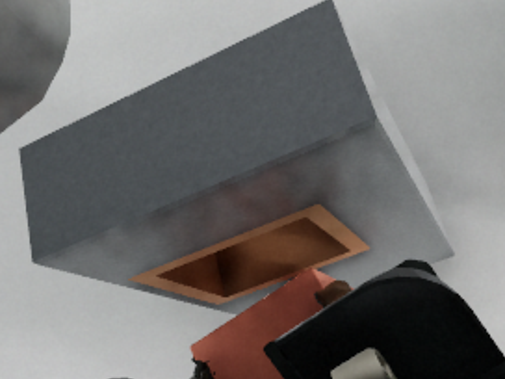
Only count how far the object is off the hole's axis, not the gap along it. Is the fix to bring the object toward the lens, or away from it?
Toward the lens, 14.3 mm.
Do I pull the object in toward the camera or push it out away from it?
Pull it in toward the camera, 14.3 mm.
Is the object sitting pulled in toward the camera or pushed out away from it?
Pushed out away from the camera, 14.3 mm.
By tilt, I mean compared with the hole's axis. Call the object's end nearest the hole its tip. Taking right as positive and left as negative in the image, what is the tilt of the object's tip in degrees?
-12°
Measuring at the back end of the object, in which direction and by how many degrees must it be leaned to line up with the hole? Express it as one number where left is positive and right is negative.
+12°
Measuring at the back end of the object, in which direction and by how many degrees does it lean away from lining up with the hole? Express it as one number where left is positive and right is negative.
-12°
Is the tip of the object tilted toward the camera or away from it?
away
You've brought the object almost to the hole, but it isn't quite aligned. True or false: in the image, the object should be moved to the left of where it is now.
True
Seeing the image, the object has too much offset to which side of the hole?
The right
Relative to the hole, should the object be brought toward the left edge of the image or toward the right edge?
It should be brought toward the left edge.
